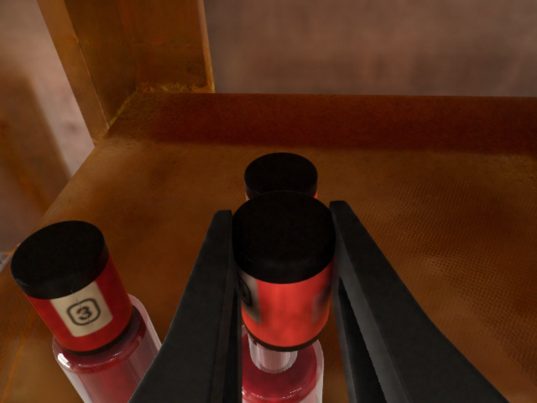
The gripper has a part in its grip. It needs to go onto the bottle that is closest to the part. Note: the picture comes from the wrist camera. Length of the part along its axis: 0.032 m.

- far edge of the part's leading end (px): x=283, y=277
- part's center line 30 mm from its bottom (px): x=282, y=229

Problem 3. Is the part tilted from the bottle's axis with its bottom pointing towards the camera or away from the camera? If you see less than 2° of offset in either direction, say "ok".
ok
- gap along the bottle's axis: 4.3 mm

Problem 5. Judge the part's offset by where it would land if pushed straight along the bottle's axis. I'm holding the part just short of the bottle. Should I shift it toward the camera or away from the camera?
I should shift it toward the camera.

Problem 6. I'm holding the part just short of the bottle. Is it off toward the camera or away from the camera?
It's off away from the camera.
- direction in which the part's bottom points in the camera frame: [0.05, 0.74, 0.67]
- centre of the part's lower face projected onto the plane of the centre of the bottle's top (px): x=285, y=321

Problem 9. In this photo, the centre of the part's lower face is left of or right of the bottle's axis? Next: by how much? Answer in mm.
right, 3.4 mm

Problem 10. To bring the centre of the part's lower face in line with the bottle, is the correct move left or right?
left
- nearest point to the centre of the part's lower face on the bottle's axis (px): x=271, y=317
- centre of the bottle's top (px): x=272, y=327
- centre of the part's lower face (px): x=285, y=312
